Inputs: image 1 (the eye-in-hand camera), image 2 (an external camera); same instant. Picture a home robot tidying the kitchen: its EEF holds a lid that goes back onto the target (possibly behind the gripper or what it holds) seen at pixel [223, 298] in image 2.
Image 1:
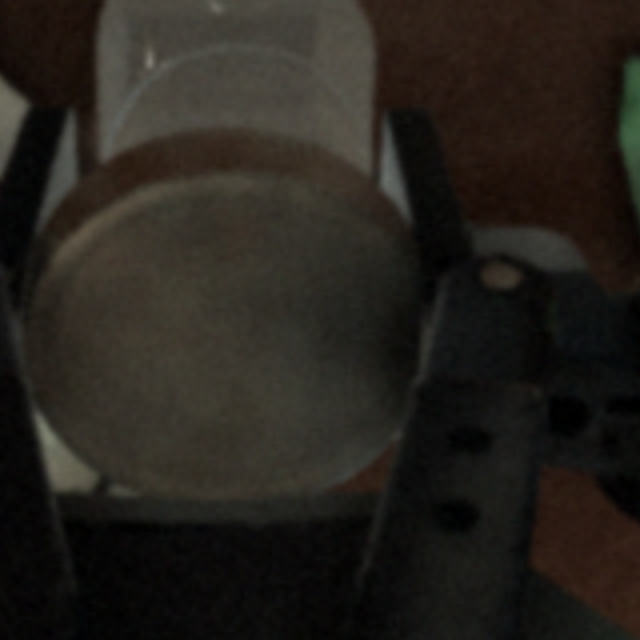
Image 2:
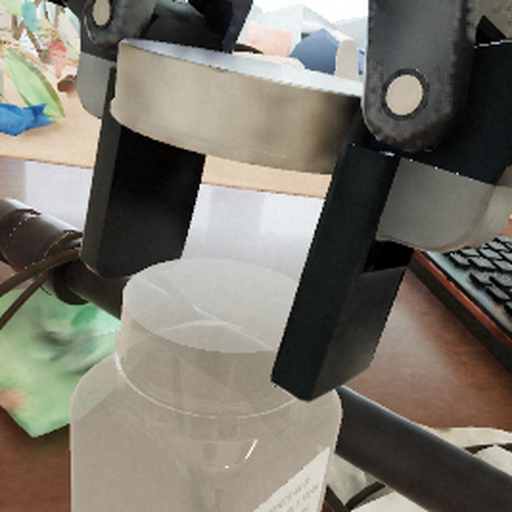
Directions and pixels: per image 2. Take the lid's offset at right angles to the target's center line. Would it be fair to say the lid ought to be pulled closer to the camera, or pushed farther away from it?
pushed

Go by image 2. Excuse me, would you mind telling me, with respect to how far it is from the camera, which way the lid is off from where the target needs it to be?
Too near the camera

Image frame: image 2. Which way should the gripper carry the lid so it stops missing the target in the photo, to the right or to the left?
It should carry it to the left.

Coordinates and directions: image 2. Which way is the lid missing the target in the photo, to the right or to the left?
It's missing it to the right.

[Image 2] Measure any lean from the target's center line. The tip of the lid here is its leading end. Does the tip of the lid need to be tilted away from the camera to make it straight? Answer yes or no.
yes

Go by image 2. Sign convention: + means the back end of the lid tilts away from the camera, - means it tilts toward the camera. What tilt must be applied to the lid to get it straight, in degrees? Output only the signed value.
-2

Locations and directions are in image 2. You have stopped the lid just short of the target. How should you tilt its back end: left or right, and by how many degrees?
Left, 2°
